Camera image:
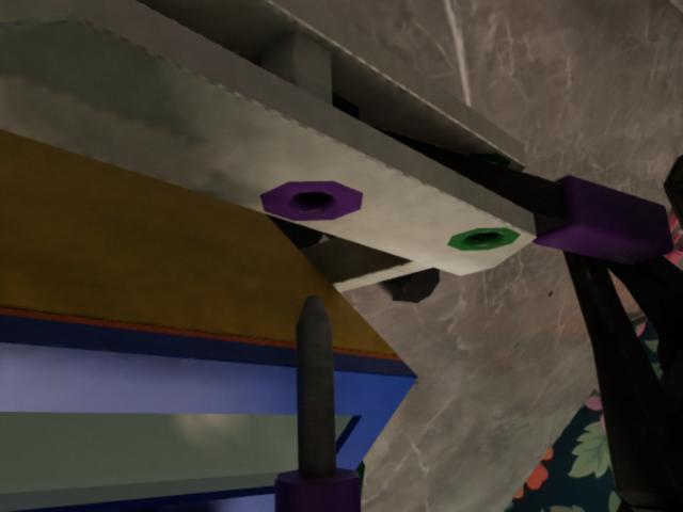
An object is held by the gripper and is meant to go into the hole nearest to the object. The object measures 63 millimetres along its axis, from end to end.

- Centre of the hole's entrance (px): (312, 202)
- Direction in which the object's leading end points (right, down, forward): [-0.03, -0.98, 0.17]
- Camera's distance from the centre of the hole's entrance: 10.2 cm
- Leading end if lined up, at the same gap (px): (314, 293)
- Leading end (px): (313, 296)
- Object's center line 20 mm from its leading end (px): (316, 421)
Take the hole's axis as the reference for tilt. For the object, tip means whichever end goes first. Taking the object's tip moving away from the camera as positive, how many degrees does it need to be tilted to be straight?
8°
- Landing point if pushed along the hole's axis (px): (311, 206)
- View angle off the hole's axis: 67 degrees
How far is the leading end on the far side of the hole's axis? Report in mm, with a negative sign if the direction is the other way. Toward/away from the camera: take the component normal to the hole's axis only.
1.8
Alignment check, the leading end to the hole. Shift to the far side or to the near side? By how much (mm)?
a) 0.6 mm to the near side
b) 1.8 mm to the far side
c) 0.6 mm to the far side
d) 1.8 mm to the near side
d
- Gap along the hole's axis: 16.0 mm
